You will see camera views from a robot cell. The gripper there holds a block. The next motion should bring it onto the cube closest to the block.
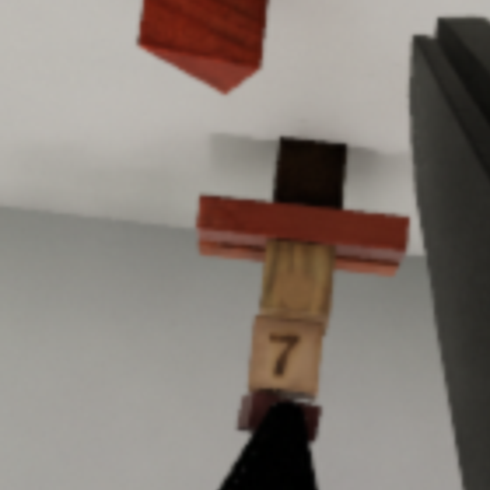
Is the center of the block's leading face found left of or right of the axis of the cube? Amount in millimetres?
0.0 mm

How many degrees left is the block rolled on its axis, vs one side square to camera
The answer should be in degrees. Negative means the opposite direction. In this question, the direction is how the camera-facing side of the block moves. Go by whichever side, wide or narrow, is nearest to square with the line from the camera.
-10.2

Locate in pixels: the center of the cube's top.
(282, 394)

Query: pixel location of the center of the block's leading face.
(281, 400)

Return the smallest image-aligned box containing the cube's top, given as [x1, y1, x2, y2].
[247, 386, 318, 401]

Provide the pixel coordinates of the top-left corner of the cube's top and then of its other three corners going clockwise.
(247, 386), (318, 395), (316, 401), (247, 393)

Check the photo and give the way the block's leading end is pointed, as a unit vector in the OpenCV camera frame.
[0.20, -0.91, 0.36]

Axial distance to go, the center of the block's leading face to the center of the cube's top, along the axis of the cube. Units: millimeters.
2.4 mm

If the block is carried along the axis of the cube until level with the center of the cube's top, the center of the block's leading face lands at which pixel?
(282, 394)
